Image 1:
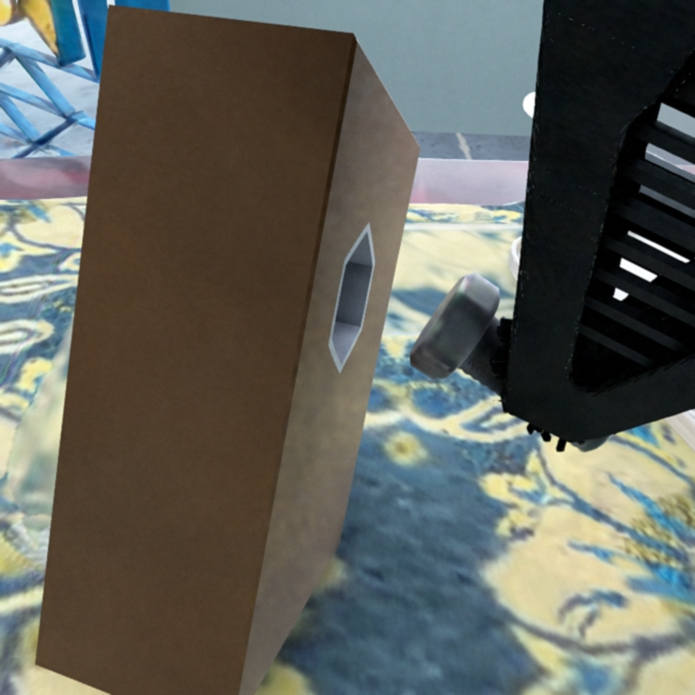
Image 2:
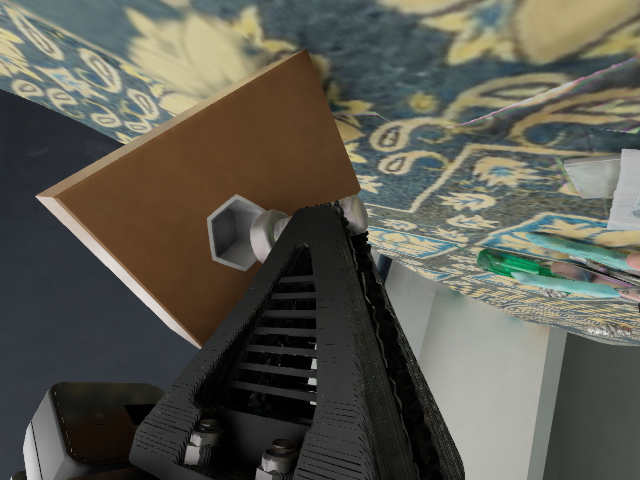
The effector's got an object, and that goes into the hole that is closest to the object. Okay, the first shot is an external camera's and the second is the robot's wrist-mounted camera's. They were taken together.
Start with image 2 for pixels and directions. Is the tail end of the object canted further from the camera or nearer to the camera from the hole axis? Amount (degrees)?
Further, 11°

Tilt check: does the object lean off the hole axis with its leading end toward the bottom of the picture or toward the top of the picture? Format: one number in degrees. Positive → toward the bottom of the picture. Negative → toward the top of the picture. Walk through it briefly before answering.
Leading end at (267, 241)
30 mm back along its center line: (337, 220)
If it were straight, that would be at (327, 252)
The difference has a component of 33.9 px toward the top of the picture
At about 3.17 px/mm, that's 33.9 / 3.17 = 10.7 mm
Its tail end leans asin(10.7 / 30) = 21° that way, so its leading end points toward the bottom of the picture
Answer: 21

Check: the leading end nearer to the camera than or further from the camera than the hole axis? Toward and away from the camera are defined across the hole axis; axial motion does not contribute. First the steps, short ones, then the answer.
Image 2: leading end at (267, 241), hole at (241, 233)
Image 1: leading end at (435, 315), hole at (354, 299)
Let g be the gap along the axis, d the offset away from image 2's camera, and s the offset downward in image 2
s ≈ 1.5 mm
In image 2 it looks 9.9 mm out along the axis: 0.54 g + 0.84 d - 0.01 s = 9.9
In image 1 it looks 16.0 mm out along the axis: 0.98 g - 0.15 d - 0.16 s = 16.0
Solving: g = 16.7 mm, d = 1.0 mm
Answer: Further
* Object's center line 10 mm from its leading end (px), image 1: (479, 344)
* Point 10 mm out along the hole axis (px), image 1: (402, 309)
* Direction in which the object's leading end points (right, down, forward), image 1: [-0.83, -0.56, 0.02]
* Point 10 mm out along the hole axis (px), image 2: (255, 236)
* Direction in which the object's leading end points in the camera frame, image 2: [-0.84, 0.24, 0.50]
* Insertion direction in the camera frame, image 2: [-0.72, -0.10, 0.69]
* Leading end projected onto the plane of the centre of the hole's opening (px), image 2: (242, 237)
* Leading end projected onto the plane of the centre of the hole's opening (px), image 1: (352, 297)

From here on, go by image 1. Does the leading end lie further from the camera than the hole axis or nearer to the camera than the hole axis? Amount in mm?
Nearer, 1.7 mm

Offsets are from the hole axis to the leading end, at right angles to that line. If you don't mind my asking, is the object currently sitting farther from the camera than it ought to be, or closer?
closer

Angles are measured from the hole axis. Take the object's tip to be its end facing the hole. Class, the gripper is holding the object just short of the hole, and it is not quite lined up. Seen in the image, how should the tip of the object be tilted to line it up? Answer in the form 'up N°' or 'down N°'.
down 22°

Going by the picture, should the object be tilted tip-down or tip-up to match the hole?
tip-down
